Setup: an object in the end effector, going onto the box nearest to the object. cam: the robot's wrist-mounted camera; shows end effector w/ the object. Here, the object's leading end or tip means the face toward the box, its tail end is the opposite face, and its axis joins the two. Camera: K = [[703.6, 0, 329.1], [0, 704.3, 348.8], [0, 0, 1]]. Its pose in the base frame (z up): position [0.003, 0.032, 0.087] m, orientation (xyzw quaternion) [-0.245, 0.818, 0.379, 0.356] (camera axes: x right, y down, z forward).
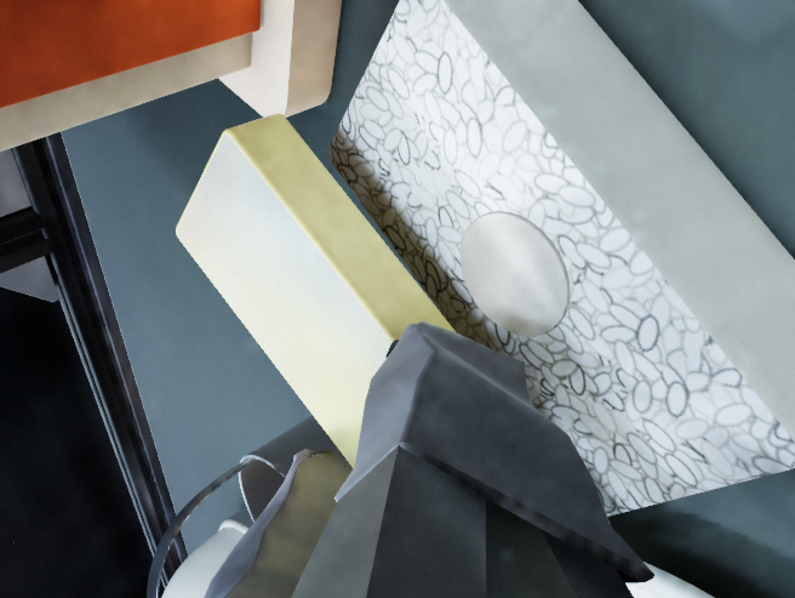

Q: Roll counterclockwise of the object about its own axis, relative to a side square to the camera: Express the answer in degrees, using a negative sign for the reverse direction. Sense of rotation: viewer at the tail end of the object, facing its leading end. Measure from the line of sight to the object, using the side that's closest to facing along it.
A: 2

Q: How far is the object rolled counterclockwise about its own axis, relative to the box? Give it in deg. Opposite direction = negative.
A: -1

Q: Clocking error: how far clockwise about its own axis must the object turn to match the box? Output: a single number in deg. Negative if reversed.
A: -1

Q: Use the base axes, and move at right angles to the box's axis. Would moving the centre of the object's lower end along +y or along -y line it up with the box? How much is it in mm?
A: 19.4 mm -y

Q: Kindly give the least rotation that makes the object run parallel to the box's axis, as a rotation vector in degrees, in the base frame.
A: [-9, 7, 0]

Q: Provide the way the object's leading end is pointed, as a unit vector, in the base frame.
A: [0.13, 0.15, -0.98]

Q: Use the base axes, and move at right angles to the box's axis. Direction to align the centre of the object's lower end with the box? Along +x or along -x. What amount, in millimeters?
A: 7.2 mm -x

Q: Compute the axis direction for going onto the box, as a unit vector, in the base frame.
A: [0.00, 0.00, -1.00]

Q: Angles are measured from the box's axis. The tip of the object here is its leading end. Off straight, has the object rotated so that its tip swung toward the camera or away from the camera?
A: Away from the camera

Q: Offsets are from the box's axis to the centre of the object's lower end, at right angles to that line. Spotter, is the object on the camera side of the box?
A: No

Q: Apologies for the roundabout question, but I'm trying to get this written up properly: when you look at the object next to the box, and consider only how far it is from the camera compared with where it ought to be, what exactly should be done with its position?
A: Move it closer to the camera
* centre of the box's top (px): [509, 276]
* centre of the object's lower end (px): [396, 354]
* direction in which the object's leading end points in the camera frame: [0.65, -0.43, 0.62]
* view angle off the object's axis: 47 degrees
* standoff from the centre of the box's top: 8.6 mm
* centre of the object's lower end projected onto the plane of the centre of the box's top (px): [435, 330]
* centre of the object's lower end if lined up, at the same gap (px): [465, 303]
